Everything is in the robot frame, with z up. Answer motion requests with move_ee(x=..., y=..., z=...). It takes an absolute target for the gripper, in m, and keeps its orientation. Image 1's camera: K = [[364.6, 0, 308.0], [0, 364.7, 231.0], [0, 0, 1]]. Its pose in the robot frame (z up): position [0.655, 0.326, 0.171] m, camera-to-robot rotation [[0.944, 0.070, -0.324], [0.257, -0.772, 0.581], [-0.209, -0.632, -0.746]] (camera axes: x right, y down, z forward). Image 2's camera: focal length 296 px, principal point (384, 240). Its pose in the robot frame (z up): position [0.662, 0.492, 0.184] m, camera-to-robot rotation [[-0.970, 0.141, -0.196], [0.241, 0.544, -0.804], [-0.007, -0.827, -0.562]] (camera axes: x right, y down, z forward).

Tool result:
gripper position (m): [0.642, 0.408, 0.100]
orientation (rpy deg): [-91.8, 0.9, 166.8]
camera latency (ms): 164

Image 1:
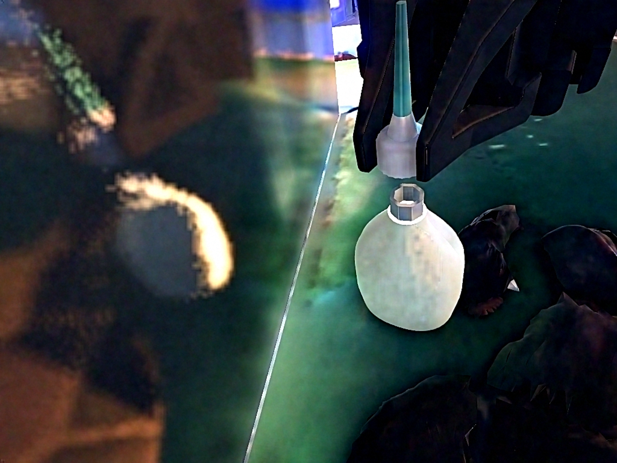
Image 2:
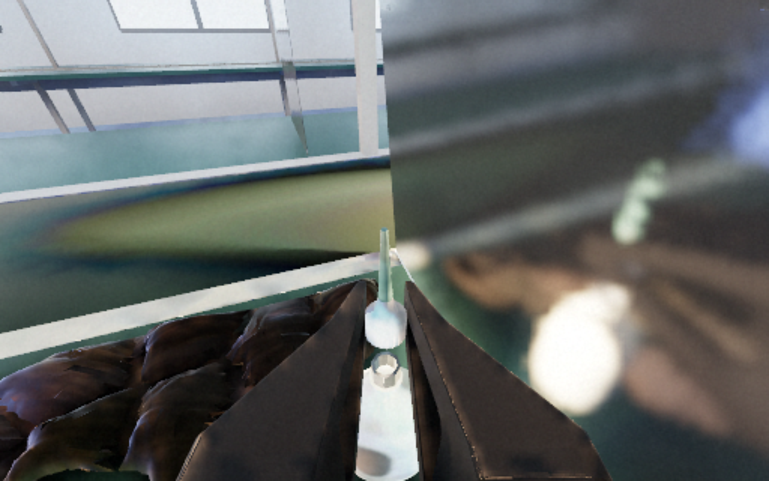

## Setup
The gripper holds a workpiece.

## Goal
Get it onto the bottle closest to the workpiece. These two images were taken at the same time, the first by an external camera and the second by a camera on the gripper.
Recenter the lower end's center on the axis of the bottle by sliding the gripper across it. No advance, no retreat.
move_ee(x=0.643, y=0.411, z=0.100)
